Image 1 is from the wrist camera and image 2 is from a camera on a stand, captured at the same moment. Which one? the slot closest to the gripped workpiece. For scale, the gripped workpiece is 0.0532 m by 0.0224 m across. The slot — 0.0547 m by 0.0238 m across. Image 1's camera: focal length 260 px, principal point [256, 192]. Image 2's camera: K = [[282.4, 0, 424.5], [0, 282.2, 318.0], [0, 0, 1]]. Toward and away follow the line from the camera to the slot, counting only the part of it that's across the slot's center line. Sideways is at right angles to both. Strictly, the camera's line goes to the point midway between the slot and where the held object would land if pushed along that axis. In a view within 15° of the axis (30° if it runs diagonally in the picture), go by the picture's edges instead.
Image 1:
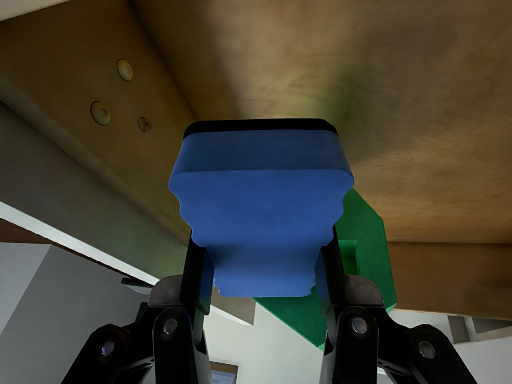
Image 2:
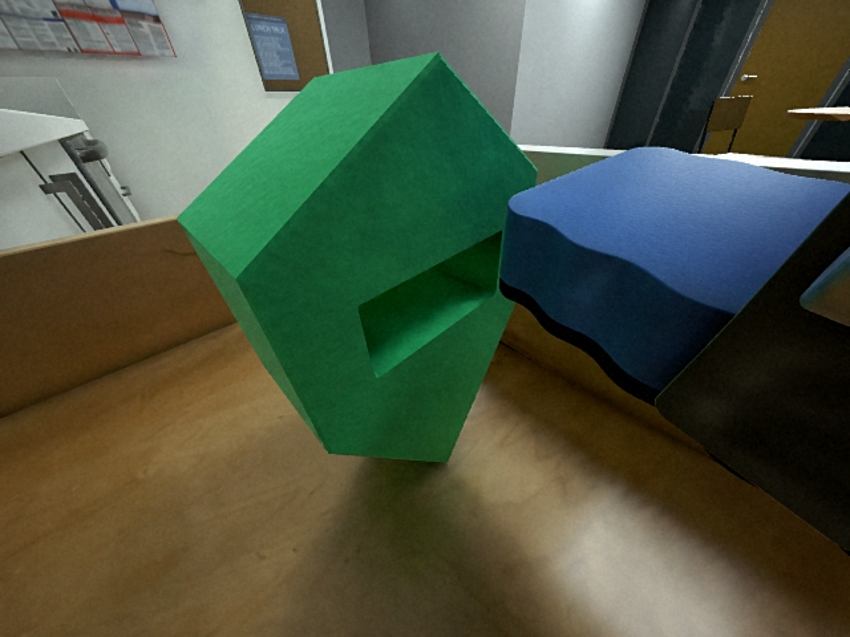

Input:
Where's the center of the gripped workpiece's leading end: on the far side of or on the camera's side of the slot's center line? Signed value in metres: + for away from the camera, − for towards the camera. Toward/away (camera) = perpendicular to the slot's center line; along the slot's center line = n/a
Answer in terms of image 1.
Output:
-0.002
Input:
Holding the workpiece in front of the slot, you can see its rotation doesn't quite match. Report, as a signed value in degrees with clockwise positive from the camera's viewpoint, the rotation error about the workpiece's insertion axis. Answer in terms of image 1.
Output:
-6 degrees
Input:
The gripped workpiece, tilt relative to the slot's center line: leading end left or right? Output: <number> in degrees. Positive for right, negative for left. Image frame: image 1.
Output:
-15
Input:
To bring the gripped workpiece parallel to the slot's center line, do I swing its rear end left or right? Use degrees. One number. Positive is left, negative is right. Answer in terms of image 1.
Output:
15
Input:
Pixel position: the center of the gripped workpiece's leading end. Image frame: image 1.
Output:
[264, 278]
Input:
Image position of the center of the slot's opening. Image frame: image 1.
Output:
[315, 256]
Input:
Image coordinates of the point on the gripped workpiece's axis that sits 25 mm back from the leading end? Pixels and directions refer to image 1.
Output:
[263, 261]
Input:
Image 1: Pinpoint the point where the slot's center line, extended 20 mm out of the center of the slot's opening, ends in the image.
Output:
[311, 245]
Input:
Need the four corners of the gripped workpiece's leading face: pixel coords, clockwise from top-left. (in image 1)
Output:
[229, 261], [300, 260], [303, 297], [226, 297]
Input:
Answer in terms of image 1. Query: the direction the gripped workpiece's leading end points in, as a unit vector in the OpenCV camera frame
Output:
[0.04, 0.63, 0.78]
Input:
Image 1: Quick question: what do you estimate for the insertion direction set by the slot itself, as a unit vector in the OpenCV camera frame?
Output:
[0.28, 0.54, 0.80]
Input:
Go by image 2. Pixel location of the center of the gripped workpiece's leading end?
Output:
[563, 213]
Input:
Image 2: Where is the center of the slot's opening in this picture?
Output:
[445, 298]
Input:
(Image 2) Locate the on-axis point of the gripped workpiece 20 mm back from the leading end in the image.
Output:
[639, 245]
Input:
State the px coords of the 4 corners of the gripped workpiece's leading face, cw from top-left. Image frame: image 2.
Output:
[504, 196], [634, 145], [603, 225], [494, 279]
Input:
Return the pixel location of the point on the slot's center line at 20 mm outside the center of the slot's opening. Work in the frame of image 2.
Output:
[505, 327]
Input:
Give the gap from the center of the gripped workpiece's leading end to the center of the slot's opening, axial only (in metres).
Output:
0.017
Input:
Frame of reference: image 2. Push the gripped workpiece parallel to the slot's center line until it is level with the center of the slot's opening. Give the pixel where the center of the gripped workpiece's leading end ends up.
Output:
[508, 203]
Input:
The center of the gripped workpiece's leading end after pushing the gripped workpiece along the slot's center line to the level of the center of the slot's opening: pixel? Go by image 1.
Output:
[271, 285]
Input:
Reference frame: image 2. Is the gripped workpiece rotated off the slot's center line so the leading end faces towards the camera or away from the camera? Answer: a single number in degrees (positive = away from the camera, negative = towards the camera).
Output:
9
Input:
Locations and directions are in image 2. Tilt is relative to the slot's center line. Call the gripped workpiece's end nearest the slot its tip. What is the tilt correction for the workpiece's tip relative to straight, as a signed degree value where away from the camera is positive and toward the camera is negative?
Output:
-9°
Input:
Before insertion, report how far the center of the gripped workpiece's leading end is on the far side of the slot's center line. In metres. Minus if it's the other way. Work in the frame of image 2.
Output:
0.016
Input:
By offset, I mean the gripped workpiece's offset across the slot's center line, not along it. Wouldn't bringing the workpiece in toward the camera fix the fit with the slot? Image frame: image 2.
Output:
Yes
